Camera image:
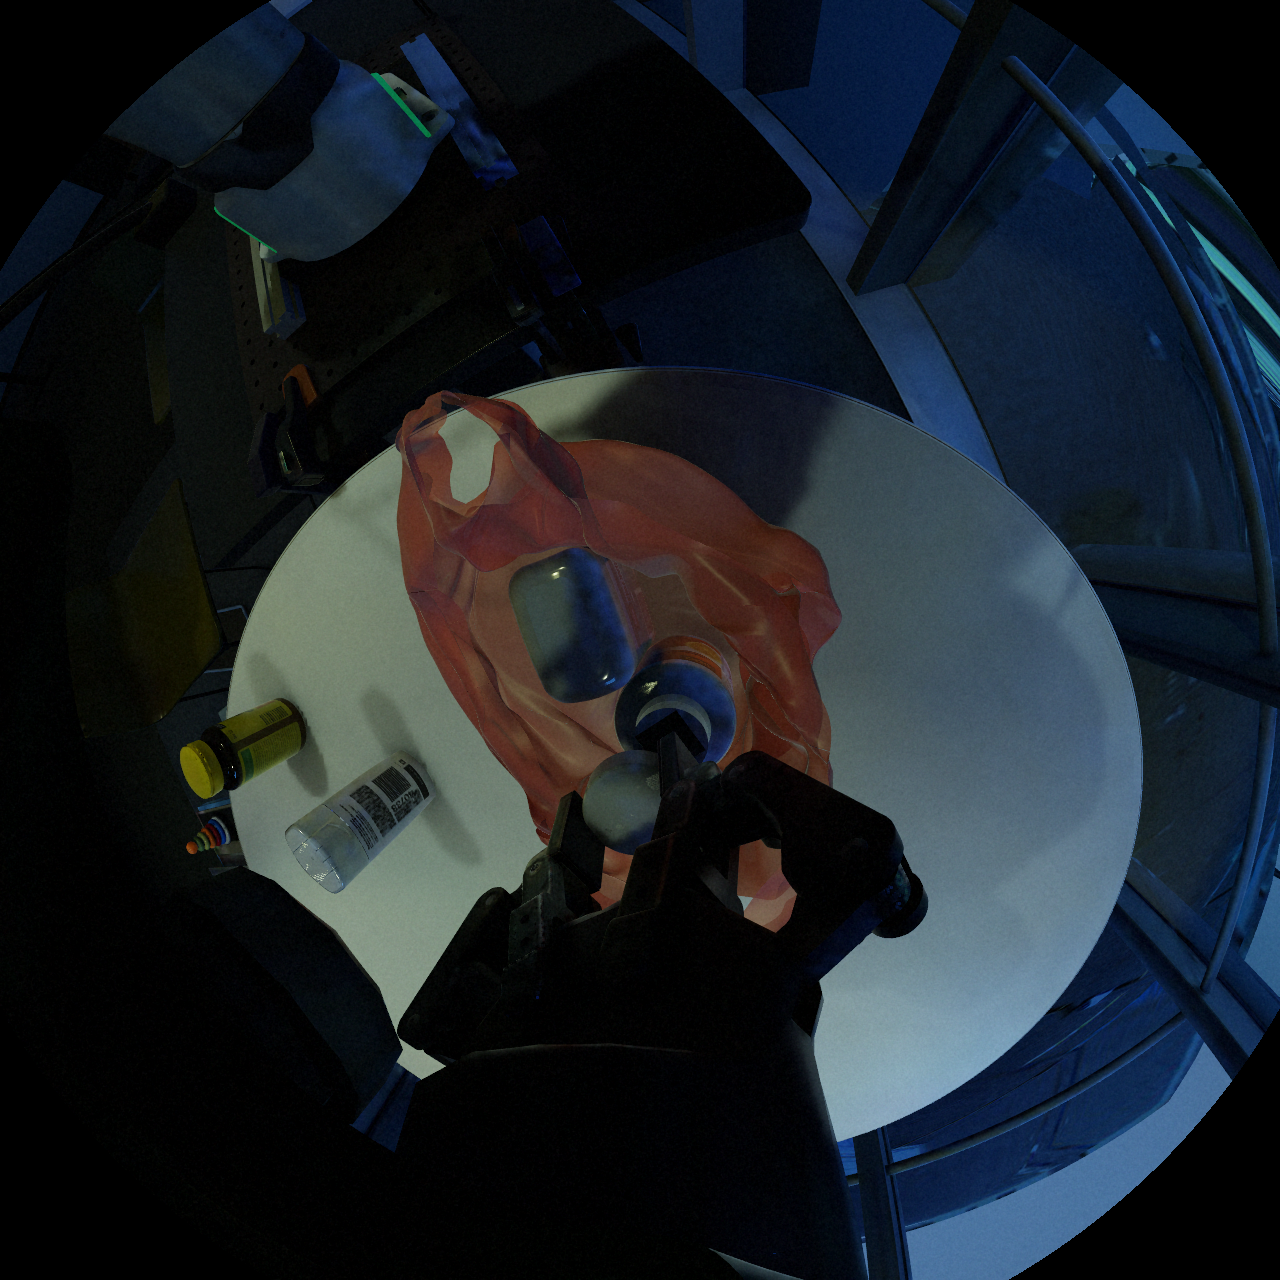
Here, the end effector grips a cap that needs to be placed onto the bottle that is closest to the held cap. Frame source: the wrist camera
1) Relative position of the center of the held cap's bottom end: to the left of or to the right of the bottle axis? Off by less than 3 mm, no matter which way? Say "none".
Left

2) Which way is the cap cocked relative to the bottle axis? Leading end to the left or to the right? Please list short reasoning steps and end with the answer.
Leading end at (638, 797)
10 mm back along its center line: (637, 810)
If it were straight, that would be at (634, 810)
The difference has a component of 2.7 px to the right
At about 2.8 px/mm, that's 2.7 / 2.8 = 1.0 mm
Its tail end leans asin(1.0 / 10) = 6° that way, so its leading end points to the left
=> Left

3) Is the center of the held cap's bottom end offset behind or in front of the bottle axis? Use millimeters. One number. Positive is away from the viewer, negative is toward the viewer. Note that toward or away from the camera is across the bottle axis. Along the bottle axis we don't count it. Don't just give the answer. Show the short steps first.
Leading end at (638, 797), bottle at (670, 743)
Gap along the axis ≈ 24.7 mm
Pushed straight on, it lands at (647, 768)
Its miss has a component of 29.9 px away from the viewer
Scale that way ≈ 2.17 px/mm
Offset = 29.9 / 2.17 = 13.8 mm
=> 13.8
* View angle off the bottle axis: 24°
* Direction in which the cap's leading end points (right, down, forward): [0.05, -0.21, 0.98]
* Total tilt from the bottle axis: 6°
